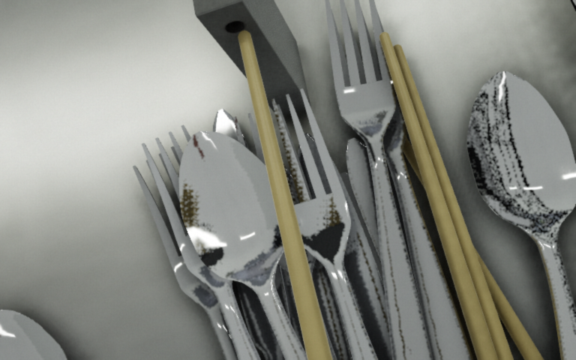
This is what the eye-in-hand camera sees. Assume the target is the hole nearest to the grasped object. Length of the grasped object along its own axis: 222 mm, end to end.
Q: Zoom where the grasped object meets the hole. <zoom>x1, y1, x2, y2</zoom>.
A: <zoom>170, 0, 290, 120</zoom>
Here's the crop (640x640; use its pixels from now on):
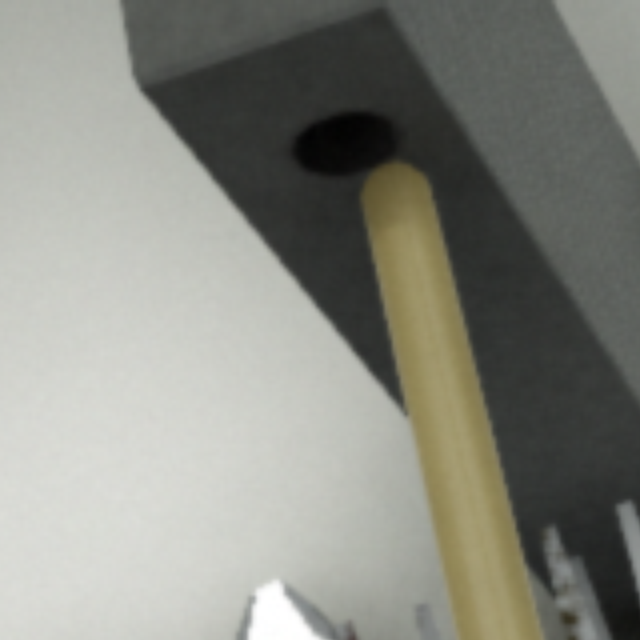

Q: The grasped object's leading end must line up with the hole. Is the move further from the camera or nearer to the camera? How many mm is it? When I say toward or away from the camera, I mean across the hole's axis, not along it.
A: 1.6 mm nearer

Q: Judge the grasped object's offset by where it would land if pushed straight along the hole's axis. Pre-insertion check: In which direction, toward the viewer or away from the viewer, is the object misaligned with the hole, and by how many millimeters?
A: Away from the viewer, 1.6 mm

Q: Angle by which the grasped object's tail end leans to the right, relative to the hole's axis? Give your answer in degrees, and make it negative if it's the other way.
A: 2

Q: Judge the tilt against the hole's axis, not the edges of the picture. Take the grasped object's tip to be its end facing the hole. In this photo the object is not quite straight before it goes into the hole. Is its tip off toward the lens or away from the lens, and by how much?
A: Away from the lens, 2°

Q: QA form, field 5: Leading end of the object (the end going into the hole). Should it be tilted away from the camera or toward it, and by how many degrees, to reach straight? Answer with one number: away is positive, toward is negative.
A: -2°

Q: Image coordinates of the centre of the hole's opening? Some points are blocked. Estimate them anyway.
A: [346, 144]

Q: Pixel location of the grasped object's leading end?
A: [391, 175]

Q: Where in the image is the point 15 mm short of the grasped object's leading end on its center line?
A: [444, 400]

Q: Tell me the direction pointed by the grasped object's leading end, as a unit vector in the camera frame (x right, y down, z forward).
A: [-0.22, -0.92, 0.33]

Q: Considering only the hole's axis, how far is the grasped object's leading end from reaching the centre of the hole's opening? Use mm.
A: 1.5 mm

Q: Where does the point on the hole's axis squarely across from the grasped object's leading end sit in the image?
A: [350, 167]

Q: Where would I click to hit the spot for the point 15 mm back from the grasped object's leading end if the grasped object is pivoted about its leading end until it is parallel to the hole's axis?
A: [436, 406]

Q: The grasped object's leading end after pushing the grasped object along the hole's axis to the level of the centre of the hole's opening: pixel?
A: [386, 152]

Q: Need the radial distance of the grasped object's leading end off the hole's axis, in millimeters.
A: 2.7
